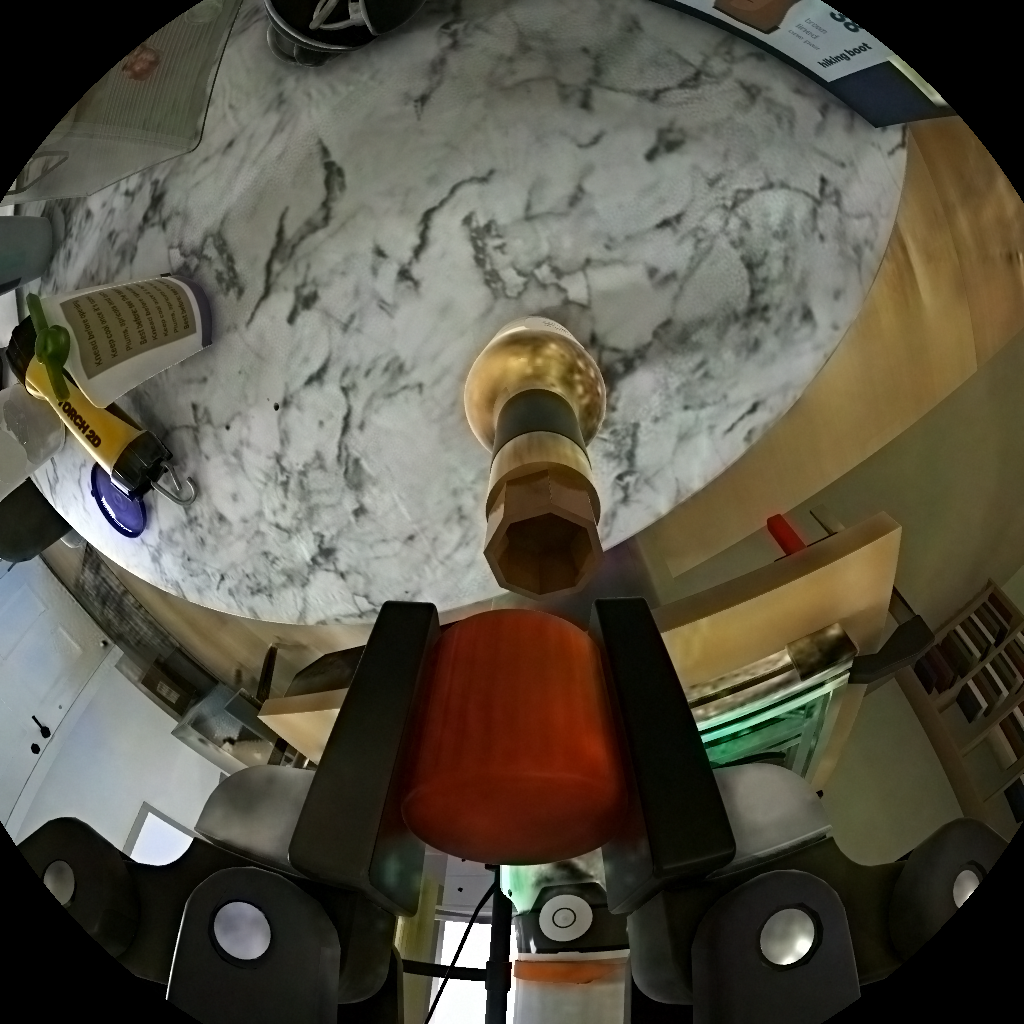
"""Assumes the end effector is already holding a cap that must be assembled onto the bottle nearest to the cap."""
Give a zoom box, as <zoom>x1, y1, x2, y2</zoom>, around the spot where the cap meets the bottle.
<zoom>270, 430, 800, 960</zoom>
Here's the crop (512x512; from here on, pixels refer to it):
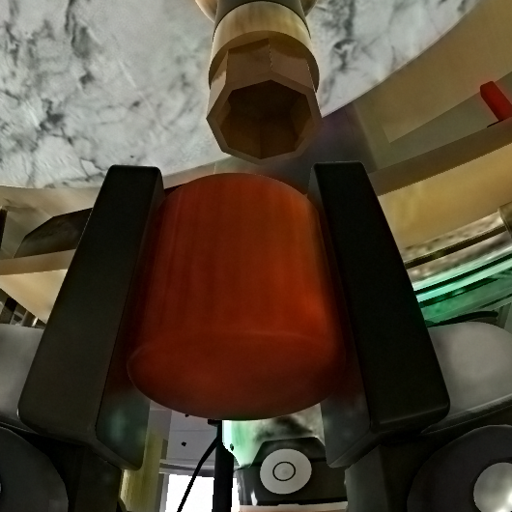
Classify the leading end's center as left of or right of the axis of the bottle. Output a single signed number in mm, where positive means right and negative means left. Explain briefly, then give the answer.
Leading end at (238, 240), bottle at (266, 122)
Gap along the axis ≈ 18.6 mm
Pushed straight on, it lands at (241, 150)
Its miss has a component of 25.2 px left
Scale that way ≈ 6.11 px/mm
Offset = 25.2 / 6.11 = 4.1 mm
Final answer: -4.1
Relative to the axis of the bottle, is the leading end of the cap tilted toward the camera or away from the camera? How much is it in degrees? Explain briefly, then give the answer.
If it were straight, the cap would be seen about 54° from end-on
It's seen about 44° from end-on
Its back end leans 54 - 44 = 10° toward the camera, so its leading end points away from the camera
Final answer: away, 10°
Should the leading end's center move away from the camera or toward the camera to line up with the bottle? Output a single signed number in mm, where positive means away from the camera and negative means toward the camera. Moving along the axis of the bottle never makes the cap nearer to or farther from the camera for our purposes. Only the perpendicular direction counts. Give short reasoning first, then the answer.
Leading end at (238, 240), bottle at (266, 122)
Gap along the axis ≈ 18.6 mm
Pushed straight on, it lands at (241, 150)
Its miss has a component of 27.8 px away from the camera
Scale that way ≈ 4.71 px/mm
Offset = 27.8 / 4.71 = 5.9 mm
Final answer: -5.9
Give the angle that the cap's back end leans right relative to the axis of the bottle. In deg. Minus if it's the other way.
1
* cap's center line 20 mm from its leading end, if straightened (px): (234, 384)
